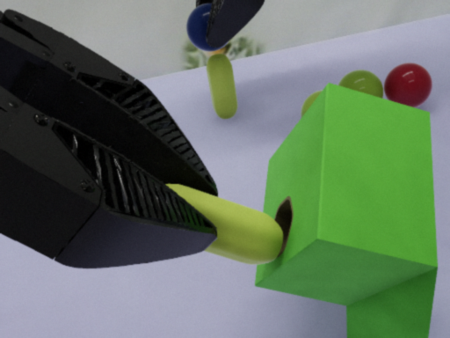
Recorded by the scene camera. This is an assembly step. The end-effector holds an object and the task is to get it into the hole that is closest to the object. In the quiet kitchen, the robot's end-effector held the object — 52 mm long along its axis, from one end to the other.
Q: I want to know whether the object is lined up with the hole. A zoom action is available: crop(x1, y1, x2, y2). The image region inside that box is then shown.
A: crop(190, 140, 360, 310)
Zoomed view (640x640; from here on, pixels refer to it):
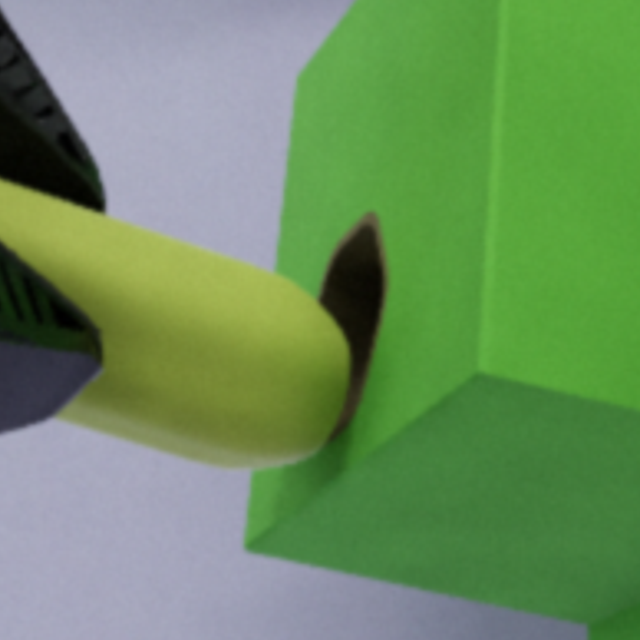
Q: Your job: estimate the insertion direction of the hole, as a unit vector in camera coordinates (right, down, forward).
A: [0.96, 0.24, 0.17]
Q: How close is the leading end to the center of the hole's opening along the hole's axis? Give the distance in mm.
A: 2 mm
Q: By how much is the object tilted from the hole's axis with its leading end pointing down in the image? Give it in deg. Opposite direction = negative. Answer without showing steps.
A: 4.7
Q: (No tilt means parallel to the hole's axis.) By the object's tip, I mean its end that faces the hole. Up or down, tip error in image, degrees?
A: Down 4.7°
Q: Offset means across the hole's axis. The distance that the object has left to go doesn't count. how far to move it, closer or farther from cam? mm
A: farther, 4 mm
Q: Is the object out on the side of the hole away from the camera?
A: No
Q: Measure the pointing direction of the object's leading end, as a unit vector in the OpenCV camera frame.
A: [0.91, 0.32, 0.25]
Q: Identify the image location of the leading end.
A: (323, 395)
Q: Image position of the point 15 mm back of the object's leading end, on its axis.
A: (192, 353)
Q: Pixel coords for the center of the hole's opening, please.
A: (342, 330)
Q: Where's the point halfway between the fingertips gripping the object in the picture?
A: (83, 308)
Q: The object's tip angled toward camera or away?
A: away
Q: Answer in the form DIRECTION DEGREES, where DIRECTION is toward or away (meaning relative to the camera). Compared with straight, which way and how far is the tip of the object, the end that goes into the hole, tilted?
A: away 5.0
